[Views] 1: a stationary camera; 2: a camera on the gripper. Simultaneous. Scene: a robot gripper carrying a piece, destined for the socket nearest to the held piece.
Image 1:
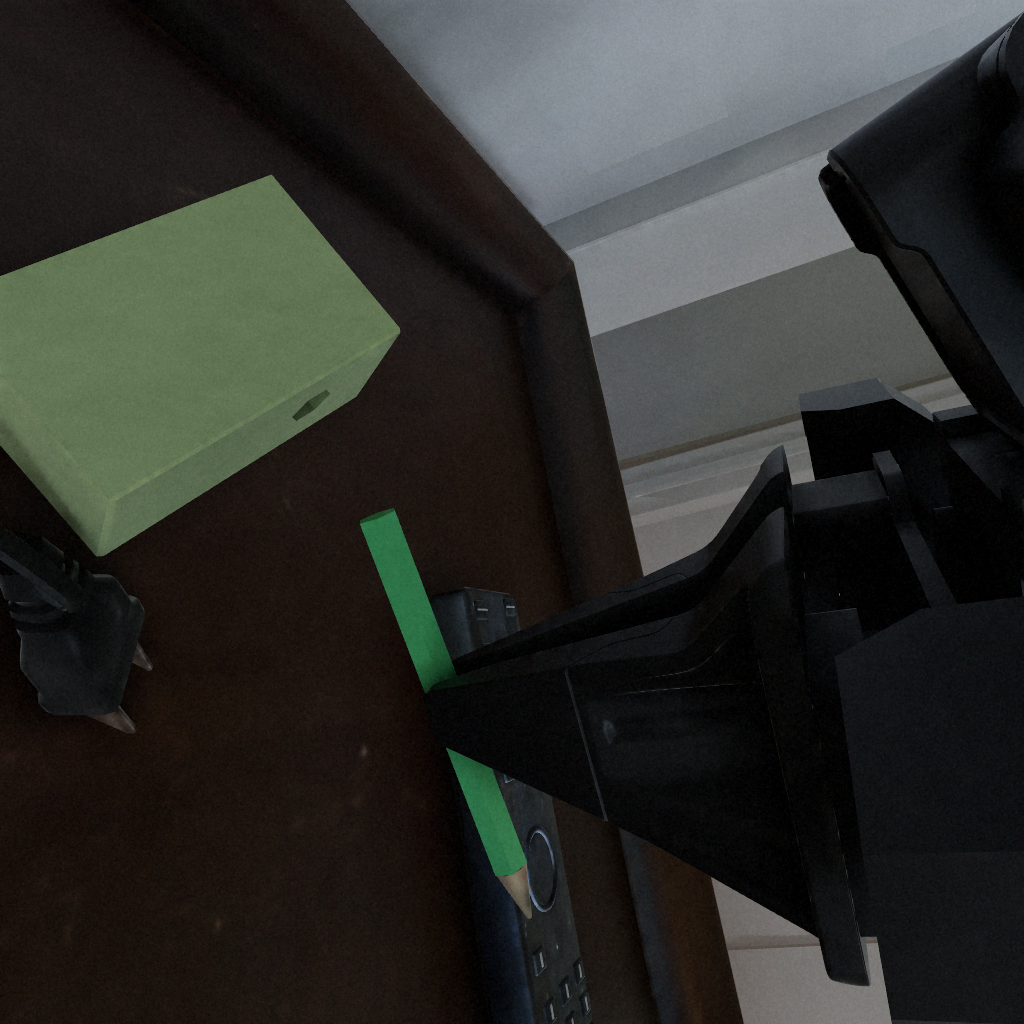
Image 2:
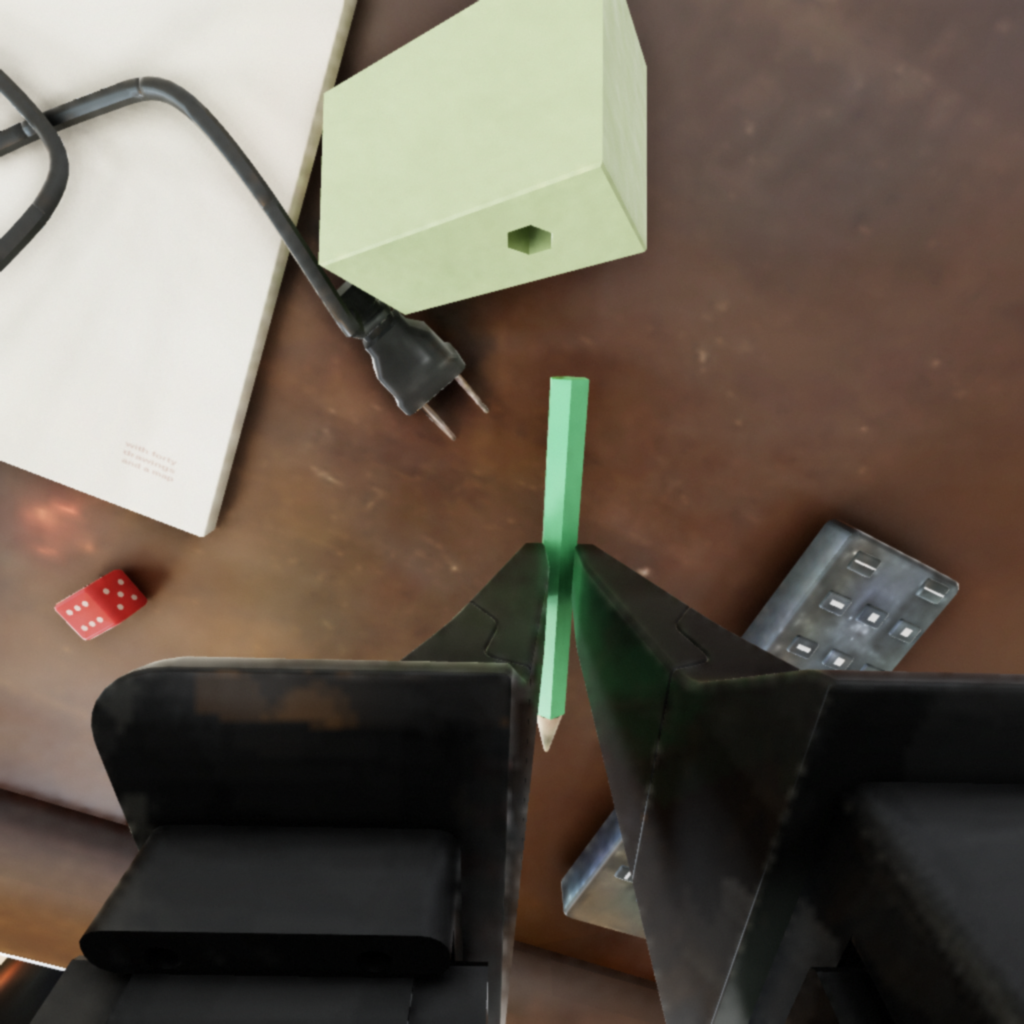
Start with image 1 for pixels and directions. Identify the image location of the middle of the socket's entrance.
(311, 405)
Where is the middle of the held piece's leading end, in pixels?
(376, 515)
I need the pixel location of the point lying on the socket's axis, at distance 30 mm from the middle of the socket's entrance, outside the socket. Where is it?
(425, 539)
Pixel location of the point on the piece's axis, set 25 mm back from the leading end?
(423, 637)
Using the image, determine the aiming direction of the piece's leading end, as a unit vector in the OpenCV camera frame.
[-0.32, -0.93, -0.18]
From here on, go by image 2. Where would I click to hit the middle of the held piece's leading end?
(569, 377)
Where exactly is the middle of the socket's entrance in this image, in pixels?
(529, 240)
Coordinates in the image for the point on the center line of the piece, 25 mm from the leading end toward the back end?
(561, 504)
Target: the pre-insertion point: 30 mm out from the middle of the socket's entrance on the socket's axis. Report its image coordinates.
(528, 414)
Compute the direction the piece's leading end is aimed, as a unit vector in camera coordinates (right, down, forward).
[0.03, -0.94, -0.33]
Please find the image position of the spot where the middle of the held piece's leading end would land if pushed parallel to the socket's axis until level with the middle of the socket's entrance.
(570, 269)
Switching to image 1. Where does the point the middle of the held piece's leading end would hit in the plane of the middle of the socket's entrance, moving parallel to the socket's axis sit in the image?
(303, 428)
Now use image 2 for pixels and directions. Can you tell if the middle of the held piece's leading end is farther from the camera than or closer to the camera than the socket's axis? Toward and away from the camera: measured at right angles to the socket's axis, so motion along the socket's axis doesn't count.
farther
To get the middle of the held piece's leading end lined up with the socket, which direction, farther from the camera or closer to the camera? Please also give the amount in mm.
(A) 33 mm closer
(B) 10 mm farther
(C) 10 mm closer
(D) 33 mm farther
C
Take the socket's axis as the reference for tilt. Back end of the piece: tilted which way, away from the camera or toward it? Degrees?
Away from the camera, 22°
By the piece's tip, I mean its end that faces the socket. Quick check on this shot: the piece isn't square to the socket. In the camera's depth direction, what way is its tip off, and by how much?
Toward the camera, 22°
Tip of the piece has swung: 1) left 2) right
2
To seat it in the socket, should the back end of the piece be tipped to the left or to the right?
right
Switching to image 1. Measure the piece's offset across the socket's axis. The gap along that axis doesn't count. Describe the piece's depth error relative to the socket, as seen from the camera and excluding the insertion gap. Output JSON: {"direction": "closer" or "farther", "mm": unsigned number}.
{"direction": "farther", "mm": 12}
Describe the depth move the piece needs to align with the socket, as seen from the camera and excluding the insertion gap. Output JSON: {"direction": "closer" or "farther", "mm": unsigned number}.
{"direction": "closer", "mm": 12}
